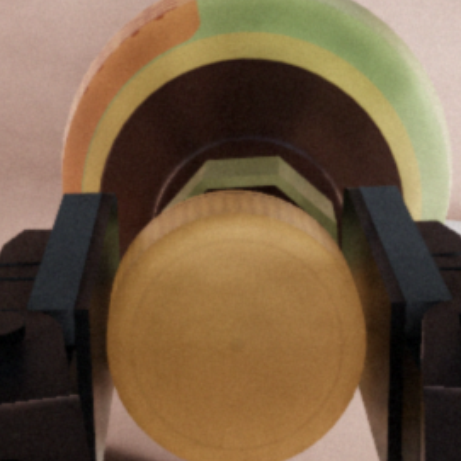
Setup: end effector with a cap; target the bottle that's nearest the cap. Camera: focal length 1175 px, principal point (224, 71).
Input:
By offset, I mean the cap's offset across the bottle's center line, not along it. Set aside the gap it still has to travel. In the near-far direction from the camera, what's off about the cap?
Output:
It's too far from the camera.
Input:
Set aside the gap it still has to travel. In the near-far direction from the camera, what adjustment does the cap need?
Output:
Move it nearer the camera.
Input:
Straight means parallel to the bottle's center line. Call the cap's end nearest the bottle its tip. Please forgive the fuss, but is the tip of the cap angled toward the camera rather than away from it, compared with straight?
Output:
No
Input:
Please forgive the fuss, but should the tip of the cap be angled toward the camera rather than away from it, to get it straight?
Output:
Yes
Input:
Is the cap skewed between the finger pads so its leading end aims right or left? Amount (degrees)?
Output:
0°
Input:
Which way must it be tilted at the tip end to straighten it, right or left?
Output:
right
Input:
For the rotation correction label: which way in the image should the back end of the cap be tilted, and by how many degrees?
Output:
Left, 3°
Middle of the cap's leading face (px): (233, 310)
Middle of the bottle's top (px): (247, 267)
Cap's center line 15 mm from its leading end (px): (237, 341)
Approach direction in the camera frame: [0.04, -0.11, 0.99]
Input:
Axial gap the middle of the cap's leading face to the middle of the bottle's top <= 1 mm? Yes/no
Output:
No
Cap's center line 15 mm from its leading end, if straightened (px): (229, 351)
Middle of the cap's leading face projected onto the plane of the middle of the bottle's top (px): (234, 298)
